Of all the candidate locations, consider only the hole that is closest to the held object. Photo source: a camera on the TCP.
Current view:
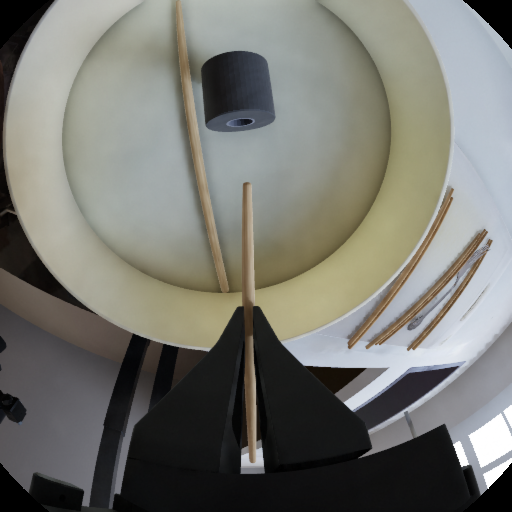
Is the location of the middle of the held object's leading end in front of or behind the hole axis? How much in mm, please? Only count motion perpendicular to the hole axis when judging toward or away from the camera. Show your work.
Leading end at (247, 182), hole at (240, 122)
Gap along the axis ≈ 26.5 mm
Pushed straight in, it lands at (240, 121)
Its miss has a component of 1.4 px toward the viewer
Scale that way ≈ 0.69 px/mm
Offset = 1.4 / 0.69 = 2.0 mm
Answer: in front, 2.0 mm
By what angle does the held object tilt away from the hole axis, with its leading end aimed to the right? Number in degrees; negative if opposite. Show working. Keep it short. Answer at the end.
Leading end at (247, 182)
50 mm back along its center line: (248, 294)
If it were straight, that would be at (259, 293)
The difference has a component of 11.5 px to the left
At about 2.16 px/mm, that's 11.5 / 2.16 = 5.3 mm
Its rear end leans asin(5.3 / 50) = 6° that way, so its leading end points to the right
Answer: 6
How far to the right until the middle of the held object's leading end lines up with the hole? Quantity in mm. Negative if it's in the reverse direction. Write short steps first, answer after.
Leading end at (247, 182), hole at (240, 122)
Gap along the axis ≈ 26.5 mm
Pushed straight in, it lands at (240, 121)
Its miss has a component of 0.4 px to the left
Scale that way ≈ 2.4 px/mm
Offset = 0.4 / 2.4 = 0.2 mm
Answer: 0.2
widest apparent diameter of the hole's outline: 25 px
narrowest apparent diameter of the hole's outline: 7 px
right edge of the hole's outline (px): (253, 121)
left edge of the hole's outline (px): (228, 124)
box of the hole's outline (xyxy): [228, 118, 252, 126]
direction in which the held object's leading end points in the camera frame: [0.00, -0.96, -0.28]
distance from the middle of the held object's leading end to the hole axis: 2.0 mm
